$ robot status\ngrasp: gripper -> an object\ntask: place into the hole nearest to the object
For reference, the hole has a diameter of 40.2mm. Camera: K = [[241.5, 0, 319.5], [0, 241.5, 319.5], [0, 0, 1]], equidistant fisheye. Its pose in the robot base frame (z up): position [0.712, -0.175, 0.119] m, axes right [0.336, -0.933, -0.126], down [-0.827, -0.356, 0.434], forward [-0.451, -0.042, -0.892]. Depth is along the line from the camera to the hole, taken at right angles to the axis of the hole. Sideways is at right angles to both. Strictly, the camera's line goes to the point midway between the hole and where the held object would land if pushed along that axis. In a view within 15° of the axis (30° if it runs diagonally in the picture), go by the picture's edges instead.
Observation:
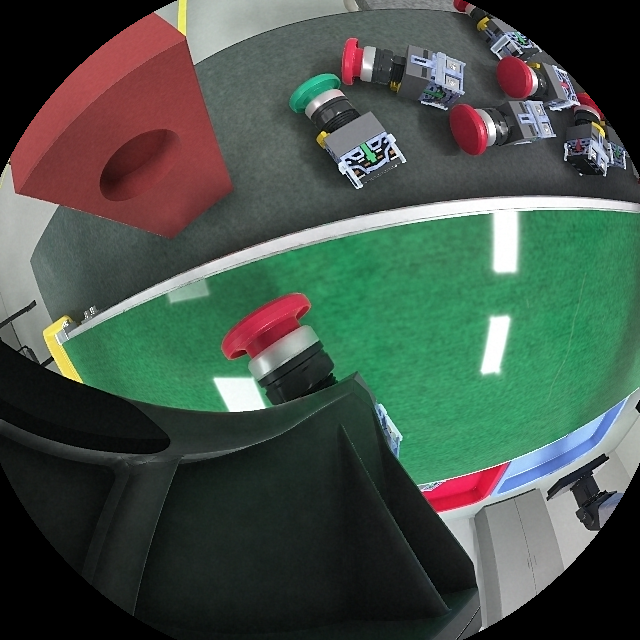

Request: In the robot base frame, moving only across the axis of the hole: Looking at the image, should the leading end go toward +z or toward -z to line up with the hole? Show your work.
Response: Move to the right ≈ -3.4 mm, along [0.69, -0.48, -0.55]
Move away from the viewer ≈ -1.7 mm, along [-0.45, 0.31, -0.84]
z: -3.4 × -0.55 + -1.7 × -0.84 = 3.3 mm
Answer: +z

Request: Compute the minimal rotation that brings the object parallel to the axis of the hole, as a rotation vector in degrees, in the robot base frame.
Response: [17, -12, -5]

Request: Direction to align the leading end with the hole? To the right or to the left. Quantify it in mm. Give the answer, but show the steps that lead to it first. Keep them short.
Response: Leading end at (259, 316), hole at (141, 167)
Gap along the axis ≈ 83.7 mm
Pushed straight in, it lands at (149, 164)
Its miss has a component of 8.0 px to the right
Scale that way ≈ 2.38 px/mm
Offset = 8.0 / 2.38 = 3.4 mm
Answer: 3.4 mm left

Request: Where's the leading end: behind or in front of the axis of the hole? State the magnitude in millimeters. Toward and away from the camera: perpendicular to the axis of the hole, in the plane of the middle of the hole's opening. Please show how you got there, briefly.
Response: Leading end at (259, 316), hole at (141, 167)
Gap along the axis ≈ 83.7 mm
Pushed straight in, it lands at (149, 164)
Its miss has a component of 2.1 px away from the viewer
Scale that way ≈ 1.25 px/mm
Offset = 2.1 / 1.25 = 1.7 mm
Answer: 1.7 mm behind

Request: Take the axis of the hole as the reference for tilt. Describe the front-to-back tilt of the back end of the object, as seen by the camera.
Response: Leaning toward the camera

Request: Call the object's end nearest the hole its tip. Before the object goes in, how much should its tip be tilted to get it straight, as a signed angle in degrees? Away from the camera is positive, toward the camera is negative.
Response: -20°

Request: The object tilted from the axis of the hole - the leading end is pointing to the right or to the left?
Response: right

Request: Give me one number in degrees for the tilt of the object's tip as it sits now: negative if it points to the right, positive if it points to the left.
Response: -7°

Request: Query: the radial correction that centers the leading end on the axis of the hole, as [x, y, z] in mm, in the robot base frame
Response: [-1.5, 1.1, 3.3]

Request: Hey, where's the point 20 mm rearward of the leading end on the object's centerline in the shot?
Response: (287, 359)

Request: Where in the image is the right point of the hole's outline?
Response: (181, 140)

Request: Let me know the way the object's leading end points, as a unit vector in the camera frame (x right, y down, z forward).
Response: [-0.56, -0.82, 0.07]
